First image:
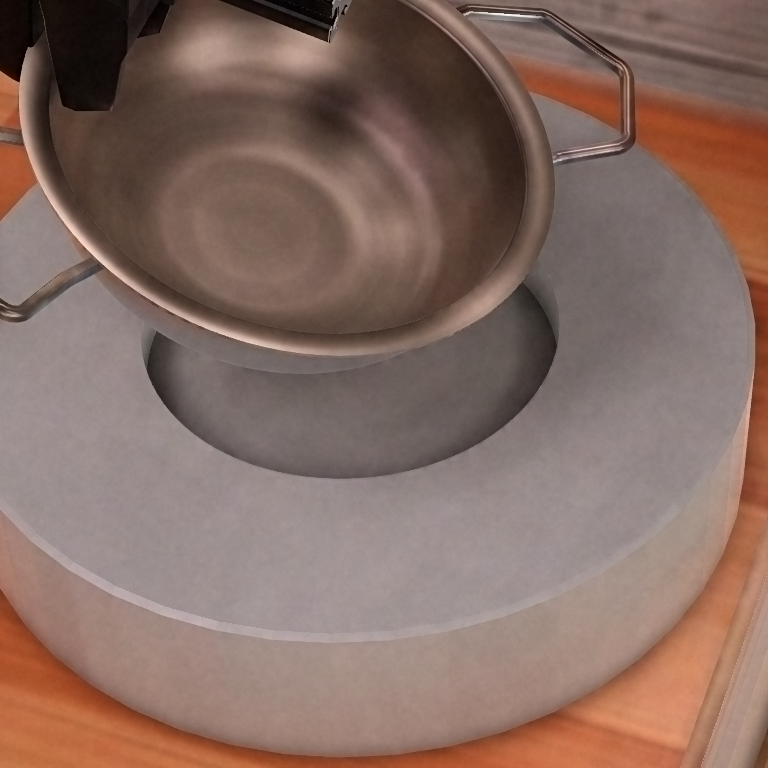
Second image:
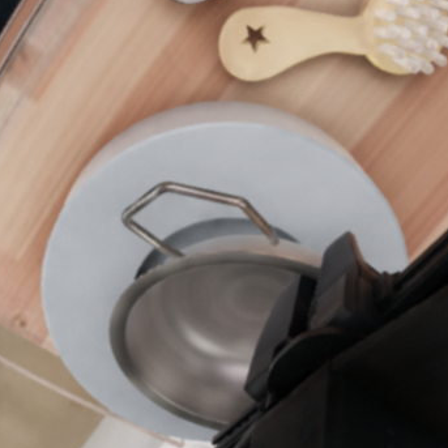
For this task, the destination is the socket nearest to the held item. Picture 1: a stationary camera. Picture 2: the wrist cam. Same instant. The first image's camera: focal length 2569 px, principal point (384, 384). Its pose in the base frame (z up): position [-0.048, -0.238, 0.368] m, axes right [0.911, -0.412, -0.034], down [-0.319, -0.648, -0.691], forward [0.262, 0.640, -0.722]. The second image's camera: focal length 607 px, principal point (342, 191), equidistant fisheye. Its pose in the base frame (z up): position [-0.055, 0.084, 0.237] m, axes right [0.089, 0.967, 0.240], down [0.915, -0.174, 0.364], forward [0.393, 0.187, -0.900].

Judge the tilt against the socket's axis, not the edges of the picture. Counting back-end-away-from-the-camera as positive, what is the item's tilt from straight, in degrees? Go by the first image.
-9 degrees
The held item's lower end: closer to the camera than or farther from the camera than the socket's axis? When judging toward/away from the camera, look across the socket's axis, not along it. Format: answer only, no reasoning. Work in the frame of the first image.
farther
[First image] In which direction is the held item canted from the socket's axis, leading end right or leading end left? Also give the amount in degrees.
16° left
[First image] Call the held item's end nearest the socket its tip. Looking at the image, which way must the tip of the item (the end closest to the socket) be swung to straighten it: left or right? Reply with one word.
right
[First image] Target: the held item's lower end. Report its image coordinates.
(255, 235)
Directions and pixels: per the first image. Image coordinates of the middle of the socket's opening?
(349, 321)
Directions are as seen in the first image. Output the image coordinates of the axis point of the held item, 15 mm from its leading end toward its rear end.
(274, 183)
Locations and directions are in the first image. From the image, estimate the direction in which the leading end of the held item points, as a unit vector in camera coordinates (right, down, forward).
[-0.26, 0.57, 0.78]
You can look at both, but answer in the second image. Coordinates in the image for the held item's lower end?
(258, 297)
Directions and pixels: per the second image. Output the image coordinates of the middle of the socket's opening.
(229, 307)
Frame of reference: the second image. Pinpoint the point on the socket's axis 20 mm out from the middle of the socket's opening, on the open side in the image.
(233, 336)
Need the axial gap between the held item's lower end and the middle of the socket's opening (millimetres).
17.1
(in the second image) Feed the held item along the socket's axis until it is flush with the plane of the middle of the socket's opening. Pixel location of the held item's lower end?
(253, 274)
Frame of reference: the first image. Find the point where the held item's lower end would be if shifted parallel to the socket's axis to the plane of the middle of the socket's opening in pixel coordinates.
(262, 302)
